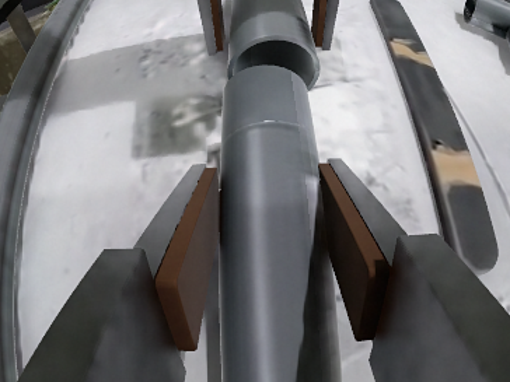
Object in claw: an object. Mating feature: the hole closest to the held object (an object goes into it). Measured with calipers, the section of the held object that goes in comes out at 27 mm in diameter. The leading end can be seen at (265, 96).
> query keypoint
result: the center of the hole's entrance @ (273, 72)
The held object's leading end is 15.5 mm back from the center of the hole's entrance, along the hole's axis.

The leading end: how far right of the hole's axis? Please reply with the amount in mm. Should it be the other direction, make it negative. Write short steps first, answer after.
Leading end at (265, 96), hole at (273, 72)
Gap along the axis ≈ 15.5 mm
Pushed straight in, it lands at (263, 66)
Its miss has a component of 10.2 px left
Scale that way ≈ 2.85 px/mm
Offset = 10.2 / 2.85 = 3.6 mm
=> -3.6
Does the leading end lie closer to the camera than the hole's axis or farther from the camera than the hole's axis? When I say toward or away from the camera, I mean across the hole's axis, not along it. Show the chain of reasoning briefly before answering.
Leading end at (265, 96), hole at (273, 72)
Gap along the axis ≈ 15.5 mm
Pushed straight in, it lands at (263, 66)
Its miss has a component of 6.7 px closer to the camera
Scale that way ≈ 2.11 px/mm
Offset = 6.7 / 2.11 = 3.2 mm
=> Closer
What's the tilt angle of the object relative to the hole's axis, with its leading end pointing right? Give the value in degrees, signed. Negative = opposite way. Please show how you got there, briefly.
Leading end at (265, 96)
50 mm back along its center line: (270, 249)
If it were straight, that would be at (277, 247)
The difference has a component of 7.1 px left
At about 4.15 px/mm, that's 7.1 / 4.15 = 1.7 mm
Its rear end leans asin(1.7 / 50) = 2° that way, so its leading end points right
=> 2
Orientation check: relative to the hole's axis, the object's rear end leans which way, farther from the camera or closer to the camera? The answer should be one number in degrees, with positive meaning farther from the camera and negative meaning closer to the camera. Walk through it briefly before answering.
If it were straight, the object would be seen about 44° from end-on
It's seen about 46° from end-on
Its rear end leans 46 - 44 = 2° farther from the camera, so its leading end points closer to the camera
=> 2
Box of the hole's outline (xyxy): [233, 39, 314, 100]
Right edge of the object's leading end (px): (307, 94)
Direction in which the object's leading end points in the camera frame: [-0.06, -0.92, 0.38]
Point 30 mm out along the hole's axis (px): (280, 136)
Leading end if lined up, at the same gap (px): (277, 102)
